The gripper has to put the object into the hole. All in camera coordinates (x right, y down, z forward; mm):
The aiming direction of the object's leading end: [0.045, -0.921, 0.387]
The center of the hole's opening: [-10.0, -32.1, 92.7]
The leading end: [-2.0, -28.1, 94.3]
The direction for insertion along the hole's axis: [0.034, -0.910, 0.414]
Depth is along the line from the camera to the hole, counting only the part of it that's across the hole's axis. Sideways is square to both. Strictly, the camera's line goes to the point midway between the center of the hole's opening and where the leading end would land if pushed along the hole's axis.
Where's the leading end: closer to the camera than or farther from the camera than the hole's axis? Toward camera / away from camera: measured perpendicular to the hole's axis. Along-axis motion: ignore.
Farther
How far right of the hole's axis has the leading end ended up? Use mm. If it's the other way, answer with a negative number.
8
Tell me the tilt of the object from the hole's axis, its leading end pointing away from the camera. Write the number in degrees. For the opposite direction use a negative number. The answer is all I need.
-2
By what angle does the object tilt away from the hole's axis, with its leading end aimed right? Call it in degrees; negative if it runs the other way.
0
